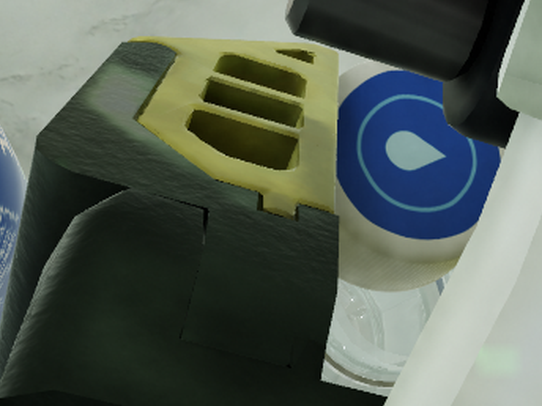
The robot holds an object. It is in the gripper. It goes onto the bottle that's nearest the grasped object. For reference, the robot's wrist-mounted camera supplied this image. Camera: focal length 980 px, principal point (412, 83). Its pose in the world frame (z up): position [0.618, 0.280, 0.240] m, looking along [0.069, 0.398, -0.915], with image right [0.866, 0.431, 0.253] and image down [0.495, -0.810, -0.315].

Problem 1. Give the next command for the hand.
Swing the object's tail end 5.1 degrees to the left and 7.2 degrees toward the bottom of the picture, pivoting on its leading end. Move the object 5.5 mm to the right and 12.2 mm toward the bottom of the picture. Then slide it straight on.

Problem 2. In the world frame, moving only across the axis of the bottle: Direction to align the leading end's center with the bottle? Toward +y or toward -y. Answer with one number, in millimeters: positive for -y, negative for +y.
8.5

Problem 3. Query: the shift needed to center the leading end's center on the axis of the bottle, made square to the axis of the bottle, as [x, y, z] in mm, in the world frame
[10.4, -8.5, 0.0]

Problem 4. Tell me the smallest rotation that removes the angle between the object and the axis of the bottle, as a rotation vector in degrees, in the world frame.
[9, -1, 0]
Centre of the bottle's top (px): (412, 277)
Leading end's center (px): (382, 189)
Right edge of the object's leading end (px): (478, 198)
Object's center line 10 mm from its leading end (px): (404, 165)
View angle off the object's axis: 26.9 degrees
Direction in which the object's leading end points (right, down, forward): [-0.34, 0.42, 0.84]
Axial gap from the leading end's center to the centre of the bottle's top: 3.6 mm
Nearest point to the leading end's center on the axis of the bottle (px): (418, 273)
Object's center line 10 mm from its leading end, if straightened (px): (398, 173)
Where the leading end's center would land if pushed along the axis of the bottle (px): (377, 194)
